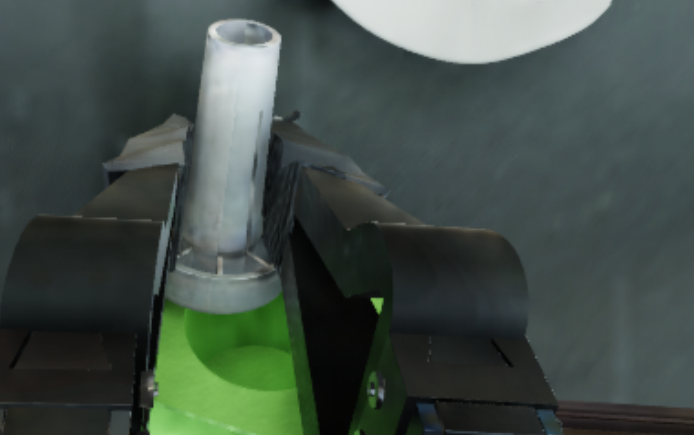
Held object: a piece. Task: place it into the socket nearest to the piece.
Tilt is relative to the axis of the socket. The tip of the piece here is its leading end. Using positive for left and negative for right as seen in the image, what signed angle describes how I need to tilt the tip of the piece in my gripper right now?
-3°
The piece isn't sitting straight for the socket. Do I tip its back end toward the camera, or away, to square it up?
Toward
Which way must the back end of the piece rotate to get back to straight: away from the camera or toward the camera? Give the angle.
Toward the camera, 12°
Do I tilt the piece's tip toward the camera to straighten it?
No.
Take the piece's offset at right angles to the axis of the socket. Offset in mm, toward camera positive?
-10 mm
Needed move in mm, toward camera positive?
10 mm
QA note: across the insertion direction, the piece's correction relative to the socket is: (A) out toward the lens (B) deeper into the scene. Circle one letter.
A
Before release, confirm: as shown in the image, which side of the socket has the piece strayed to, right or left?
Left
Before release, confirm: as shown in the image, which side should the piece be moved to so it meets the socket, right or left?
Right
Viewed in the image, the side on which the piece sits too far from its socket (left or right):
Left
